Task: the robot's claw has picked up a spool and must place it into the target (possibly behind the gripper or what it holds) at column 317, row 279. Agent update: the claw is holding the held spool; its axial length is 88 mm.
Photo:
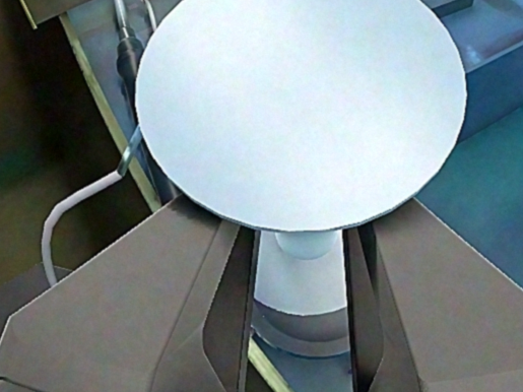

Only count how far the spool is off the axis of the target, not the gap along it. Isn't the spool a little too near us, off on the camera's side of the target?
Yes
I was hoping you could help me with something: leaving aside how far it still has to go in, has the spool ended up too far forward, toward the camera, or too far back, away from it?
forward
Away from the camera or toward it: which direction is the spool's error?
Toward the camera.
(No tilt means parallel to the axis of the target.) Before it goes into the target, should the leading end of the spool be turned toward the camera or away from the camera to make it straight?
toward
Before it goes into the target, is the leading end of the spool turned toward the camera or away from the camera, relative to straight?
away
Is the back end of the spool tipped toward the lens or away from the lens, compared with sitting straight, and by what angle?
Toward the lens, 5°
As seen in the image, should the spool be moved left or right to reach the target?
Right
